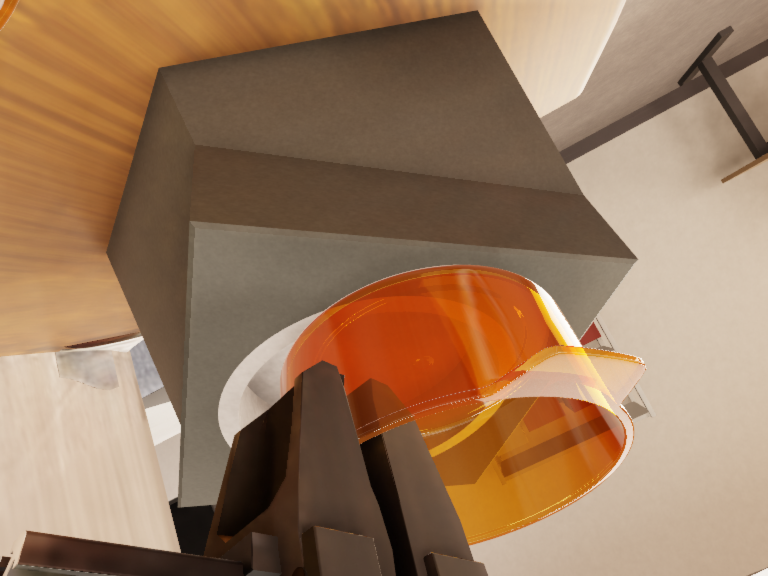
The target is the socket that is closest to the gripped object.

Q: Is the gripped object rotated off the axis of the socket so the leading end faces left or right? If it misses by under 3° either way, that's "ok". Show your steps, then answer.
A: Leading end at (422, 361)
30 mm back along its center line: (451, 458)
If it were straight, that would be at (454, 455)
The difference has a component of 3.5 px left
At about 4.03 px/mm, that's 3.5 / 4.03 = 0.9 mm
Its tail end leans asin(0.9 / 30) = 2° that way, so its leading end points right
Answer: ok
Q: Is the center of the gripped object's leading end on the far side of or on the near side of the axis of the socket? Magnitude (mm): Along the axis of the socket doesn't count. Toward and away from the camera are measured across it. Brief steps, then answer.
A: Leading end at (422, 361), socket at (374, 404)
Gap along the axis ≈ 3.7 mm
Pushed straight in, it lands at (418, 351)
Its miss has a component of 37.6 px to the near side
Scale that way ≈ 1.93 px/mm
Offset = 37.6 / 1.93 = 19.5 mm
Answer: 19.5 mm to the near side
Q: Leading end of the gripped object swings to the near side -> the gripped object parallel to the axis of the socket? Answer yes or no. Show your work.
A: If it were straight, the gripped object would be seen about 54° from end-on
It's seen about 56° from end-on
Its tail end leans 56 - 54 = 2° to the far side, so its leading end points to the near side
Answer: No
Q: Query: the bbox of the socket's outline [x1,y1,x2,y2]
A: [239, 311, 498, 472]
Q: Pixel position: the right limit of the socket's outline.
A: (499, 367)
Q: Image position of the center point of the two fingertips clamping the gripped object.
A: (325, 403)
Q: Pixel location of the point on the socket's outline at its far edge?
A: (395, 463)
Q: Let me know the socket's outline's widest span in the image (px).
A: 266
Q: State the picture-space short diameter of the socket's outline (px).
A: 150
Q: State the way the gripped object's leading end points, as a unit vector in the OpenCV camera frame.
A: [-0.19, -0.71, 0.68]
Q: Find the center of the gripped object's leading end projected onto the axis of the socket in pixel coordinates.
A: (376, 414)
